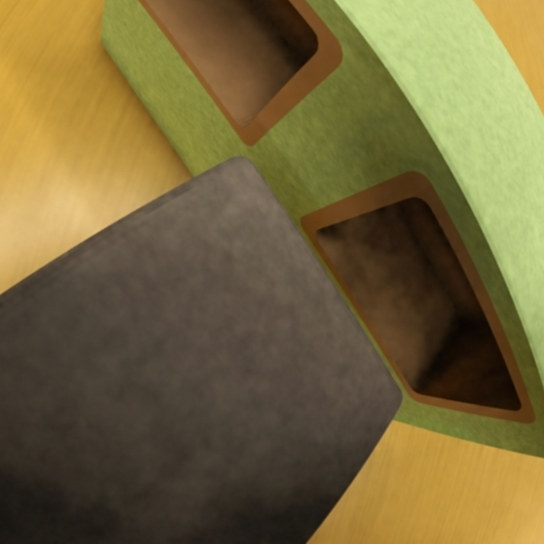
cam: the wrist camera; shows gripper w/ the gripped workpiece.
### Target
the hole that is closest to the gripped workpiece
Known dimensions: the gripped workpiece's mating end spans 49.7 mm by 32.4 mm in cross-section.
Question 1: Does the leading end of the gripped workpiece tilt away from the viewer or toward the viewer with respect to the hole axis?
away
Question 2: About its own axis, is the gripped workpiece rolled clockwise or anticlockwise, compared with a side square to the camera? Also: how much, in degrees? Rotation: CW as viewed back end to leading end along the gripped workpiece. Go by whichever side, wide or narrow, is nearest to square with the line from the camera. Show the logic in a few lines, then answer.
Across its leading end, its midline runs from [203, 188] to [346, 396]
Square to the camera, that would run from [190, 208] to [371, 392]
So it's rolled about 17° clockwise
Answer: clockwise, 17°
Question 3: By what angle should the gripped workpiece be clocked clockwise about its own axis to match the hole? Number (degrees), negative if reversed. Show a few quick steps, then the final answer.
Across its leading end, its midline runs from [203, 188] to [346, 396]
Matched to the hole, that would run from [203, 187] to [346, 396]
So it's rolled about 0°
Answer: 0
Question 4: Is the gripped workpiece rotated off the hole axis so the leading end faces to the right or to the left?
left
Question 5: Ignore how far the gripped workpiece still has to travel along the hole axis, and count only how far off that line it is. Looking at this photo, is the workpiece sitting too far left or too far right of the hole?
It's sitting too far left.
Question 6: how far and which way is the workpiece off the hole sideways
22.2 mm left
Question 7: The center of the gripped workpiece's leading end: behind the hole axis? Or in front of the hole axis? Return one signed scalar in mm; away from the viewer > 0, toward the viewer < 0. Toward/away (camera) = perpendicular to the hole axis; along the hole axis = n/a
-1.0
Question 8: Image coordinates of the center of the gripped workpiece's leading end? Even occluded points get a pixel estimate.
[280, 300]
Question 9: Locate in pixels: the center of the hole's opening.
[420, 321]
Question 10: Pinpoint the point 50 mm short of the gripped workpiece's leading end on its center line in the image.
[59, 501]
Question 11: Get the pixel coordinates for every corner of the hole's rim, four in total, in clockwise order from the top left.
[311, 231], [423, 192], [524, 412], [413, 393]
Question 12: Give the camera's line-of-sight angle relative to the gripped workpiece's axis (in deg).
56°
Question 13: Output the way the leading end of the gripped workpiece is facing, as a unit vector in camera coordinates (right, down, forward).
[0.63, -0.51, 0.59]
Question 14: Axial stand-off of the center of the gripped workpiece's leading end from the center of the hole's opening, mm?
18.5 mm
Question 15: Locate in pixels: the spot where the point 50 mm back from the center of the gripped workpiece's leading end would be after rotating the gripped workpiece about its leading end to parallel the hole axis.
[62, 478]
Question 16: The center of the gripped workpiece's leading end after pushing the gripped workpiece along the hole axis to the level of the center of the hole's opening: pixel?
[343, 244]
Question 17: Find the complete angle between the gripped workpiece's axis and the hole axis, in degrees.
13°
